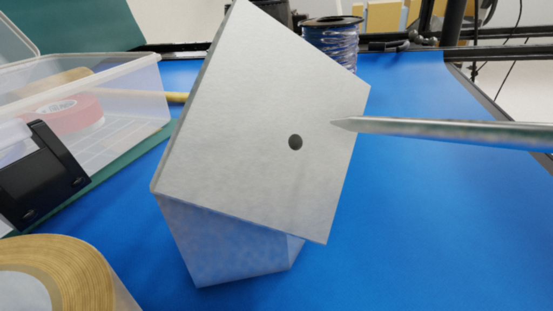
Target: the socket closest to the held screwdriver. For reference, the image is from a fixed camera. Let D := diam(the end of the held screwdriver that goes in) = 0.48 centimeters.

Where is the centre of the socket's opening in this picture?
[295, 142]
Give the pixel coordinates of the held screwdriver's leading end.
[331, 121]
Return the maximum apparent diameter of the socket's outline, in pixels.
17 px
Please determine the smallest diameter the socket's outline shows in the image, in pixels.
14 px
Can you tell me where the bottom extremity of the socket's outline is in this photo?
[297, 150]
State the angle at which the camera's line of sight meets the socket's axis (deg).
31°
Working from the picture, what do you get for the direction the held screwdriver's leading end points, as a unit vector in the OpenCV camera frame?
[-0.51, -0.16, 0.85]
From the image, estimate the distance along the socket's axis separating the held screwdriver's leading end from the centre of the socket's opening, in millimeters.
10.3 mm
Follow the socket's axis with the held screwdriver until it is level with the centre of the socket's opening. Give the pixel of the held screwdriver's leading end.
[313, 126]
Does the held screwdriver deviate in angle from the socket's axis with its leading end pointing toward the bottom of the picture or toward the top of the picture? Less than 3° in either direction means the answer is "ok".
Up
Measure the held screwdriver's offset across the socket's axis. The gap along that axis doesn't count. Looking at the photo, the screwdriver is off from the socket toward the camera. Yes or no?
No
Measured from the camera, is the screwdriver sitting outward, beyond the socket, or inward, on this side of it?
Outward
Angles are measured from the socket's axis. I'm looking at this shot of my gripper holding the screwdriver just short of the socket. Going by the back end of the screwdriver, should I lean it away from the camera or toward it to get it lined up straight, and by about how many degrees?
Toward the camera, 2°
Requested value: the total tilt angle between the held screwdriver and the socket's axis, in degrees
12°
